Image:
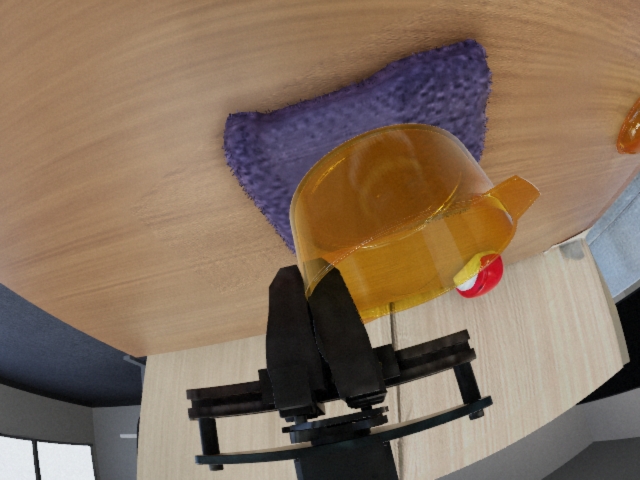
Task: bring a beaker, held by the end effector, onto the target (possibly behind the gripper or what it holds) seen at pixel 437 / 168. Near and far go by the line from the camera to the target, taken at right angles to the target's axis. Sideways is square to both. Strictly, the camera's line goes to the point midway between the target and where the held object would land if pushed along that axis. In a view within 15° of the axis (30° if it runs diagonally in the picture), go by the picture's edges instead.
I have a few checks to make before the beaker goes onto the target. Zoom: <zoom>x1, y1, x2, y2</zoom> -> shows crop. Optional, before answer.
<zoom>200, 30, 540, 370</zoom>
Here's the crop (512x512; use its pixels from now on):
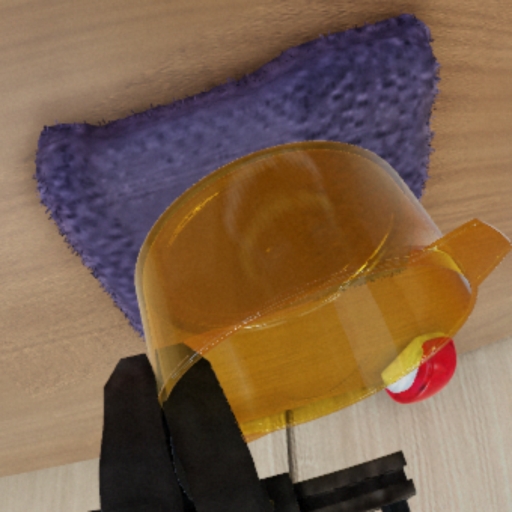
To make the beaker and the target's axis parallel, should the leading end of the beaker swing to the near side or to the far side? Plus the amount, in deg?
far side, 0.9°
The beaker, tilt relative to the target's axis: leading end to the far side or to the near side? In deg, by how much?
near side, 0.9°
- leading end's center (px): [274, 250]
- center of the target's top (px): [358, 209]
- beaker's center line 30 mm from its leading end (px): [314, 340]
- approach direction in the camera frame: [-0.24, -0.82, 0.53]
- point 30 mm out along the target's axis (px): [407, 290]
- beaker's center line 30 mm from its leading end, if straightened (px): [315, 339]
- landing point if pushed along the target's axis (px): [270, 242]
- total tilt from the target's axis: 1.1°
